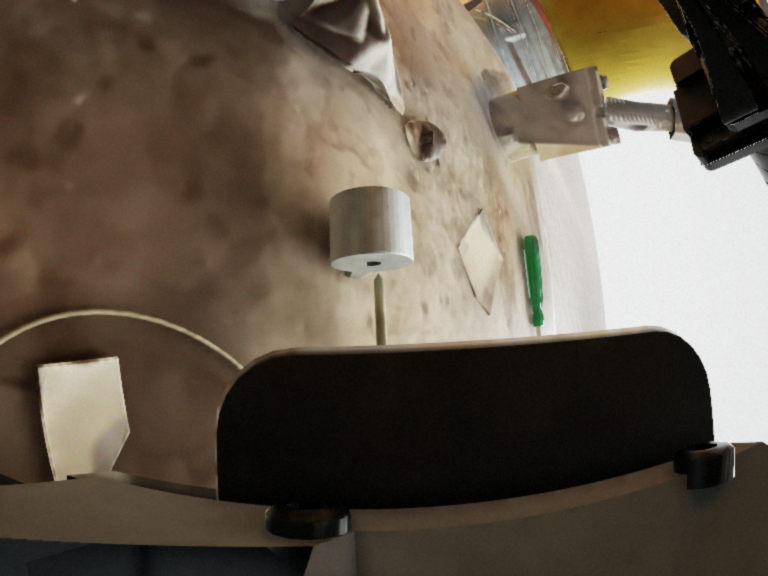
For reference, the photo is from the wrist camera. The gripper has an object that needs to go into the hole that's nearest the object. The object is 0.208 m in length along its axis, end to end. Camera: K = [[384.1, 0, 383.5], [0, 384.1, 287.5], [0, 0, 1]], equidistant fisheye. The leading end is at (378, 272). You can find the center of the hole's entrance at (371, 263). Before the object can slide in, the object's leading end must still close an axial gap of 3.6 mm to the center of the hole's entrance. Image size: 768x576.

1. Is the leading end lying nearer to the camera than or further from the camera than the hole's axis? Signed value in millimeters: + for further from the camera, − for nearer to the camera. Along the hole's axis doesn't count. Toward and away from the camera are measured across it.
0.2
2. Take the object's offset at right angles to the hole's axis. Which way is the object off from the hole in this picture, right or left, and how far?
Right, 2.3 mm
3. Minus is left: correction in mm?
-2.3 mm
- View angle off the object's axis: 71 degrees
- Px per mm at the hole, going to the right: 2.7
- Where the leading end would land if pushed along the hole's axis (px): (378, 263)
